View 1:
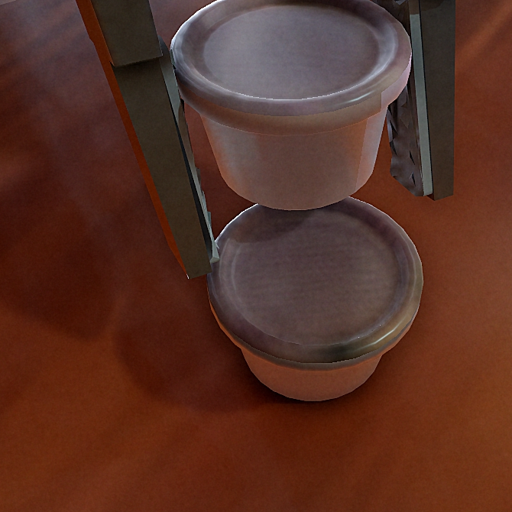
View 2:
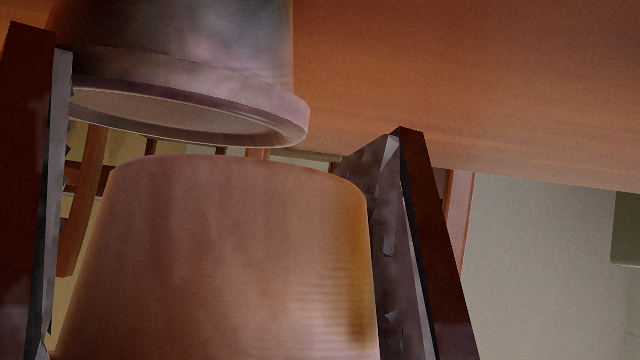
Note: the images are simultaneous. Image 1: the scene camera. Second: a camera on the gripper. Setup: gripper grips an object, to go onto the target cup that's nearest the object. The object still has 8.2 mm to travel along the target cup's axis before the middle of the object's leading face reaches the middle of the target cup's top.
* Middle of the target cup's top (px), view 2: (163, 121)
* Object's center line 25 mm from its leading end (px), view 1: (290, 44)
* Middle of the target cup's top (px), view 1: (315, 267)
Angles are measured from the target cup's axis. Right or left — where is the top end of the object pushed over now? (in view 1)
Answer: It is pushed over to the left.
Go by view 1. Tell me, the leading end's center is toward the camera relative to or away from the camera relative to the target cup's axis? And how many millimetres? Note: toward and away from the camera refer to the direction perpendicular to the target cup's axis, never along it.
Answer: Away, 19.4 mm
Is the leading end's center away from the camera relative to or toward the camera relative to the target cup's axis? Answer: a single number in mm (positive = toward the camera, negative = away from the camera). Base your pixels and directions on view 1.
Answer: -19.4
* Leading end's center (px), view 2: (241, 182)
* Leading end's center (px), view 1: (297, 162)
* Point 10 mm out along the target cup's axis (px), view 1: (317, 232)
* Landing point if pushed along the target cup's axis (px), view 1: (297, 191)
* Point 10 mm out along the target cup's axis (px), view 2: (152, 190)
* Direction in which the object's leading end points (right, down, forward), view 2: [0.08, -0.98, 0.20]
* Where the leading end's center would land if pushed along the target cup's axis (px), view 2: (250, 116)
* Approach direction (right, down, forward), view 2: [0.14, -0.99, 0.09]
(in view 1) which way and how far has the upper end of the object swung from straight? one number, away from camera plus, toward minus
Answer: +6°
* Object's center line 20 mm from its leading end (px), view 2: (223, 353)
